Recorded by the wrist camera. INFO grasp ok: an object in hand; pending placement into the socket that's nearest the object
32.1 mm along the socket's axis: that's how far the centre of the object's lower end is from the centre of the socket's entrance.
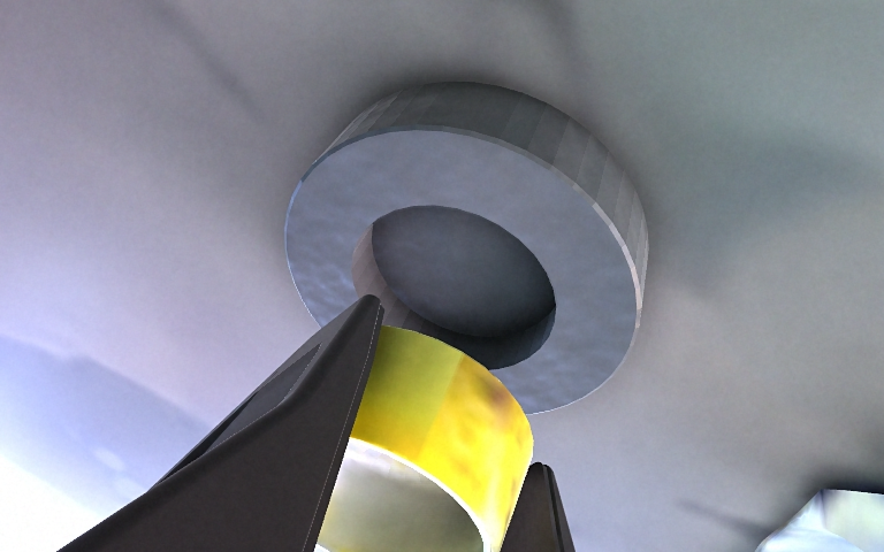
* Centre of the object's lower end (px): (411, 412)
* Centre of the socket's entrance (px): (449, 295)
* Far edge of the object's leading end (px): (385, 468)
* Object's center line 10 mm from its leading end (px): (387, 466)
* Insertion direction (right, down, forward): [0.31, -0.62, 0.73]
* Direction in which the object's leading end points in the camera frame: [0.32, -0.63, 0.71]
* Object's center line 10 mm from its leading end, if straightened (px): (388, 465)
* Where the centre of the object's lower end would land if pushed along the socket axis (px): (468, 282)
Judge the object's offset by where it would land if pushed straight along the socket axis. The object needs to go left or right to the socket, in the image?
Left
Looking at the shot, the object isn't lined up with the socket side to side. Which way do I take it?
Left
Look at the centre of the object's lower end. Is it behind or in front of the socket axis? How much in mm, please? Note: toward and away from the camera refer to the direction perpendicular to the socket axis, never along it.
In front, 5 mm
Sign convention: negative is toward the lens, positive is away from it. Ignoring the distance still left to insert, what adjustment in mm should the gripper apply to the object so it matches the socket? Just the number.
5
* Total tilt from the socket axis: 1°
